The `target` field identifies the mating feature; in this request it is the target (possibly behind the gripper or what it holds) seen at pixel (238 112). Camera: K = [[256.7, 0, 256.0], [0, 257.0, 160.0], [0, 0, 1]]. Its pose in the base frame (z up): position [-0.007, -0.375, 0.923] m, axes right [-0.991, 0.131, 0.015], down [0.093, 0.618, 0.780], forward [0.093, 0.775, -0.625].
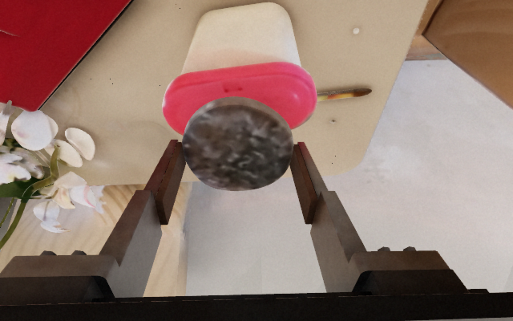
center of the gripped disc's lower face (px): (237, 146)
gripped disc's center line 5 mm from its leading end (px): (237, 152)
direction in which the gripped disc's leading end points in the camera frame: [-0.04, -0.71, 0.71]

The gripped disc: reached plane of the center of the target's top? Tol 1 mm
no
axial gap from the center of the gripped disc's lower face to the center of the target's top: 29.9 mm
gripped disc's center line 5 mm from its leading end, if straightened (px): (237, 152)
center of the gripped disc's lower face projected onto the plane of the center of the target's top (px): (238, 112)
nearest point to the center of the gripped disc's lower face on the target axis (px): (236, 146)

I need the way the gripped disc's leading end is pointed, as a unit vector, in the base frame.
[0.04, 0.11, -0.99]

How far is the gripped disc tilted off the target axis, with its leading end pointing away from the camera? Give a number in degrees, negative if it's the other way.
7

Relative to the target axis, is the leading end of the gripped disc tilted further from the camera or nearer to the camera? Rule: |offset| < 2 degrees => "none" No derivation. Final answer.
further

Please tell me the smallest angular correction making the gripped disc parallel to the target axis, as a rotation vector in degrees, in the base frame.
[-6, 2, 0]
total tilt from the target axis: 7 degrees
